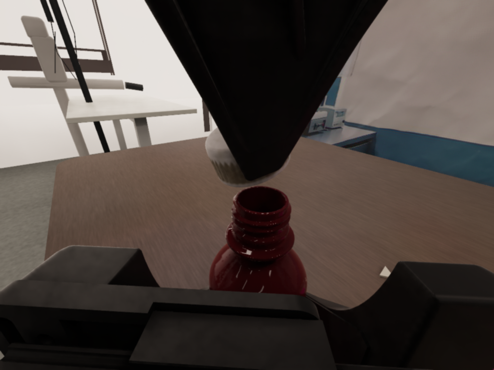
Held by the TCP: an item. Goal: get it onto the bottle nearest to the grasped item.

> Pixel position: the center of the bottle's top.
(261, 198)

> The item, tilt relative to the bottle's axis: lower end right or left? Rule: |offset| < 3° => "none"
Right

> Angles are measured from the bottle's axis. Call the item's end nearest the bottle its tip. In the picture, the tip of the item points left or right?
right

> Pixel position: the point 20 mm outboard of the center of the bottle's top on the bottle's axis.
(264, 155)

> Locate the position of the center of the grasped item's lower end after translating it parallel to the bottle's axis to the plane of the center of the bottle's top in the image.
(251, 199)

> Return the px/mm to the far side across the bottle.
1.2

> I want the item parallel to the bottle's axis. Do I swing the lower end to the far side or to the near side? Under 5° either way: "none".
Near side

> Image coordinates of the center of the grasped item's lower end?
(253, 162)

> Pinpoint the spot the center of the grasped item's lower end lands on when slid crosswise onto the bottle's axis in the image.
(263, 162)
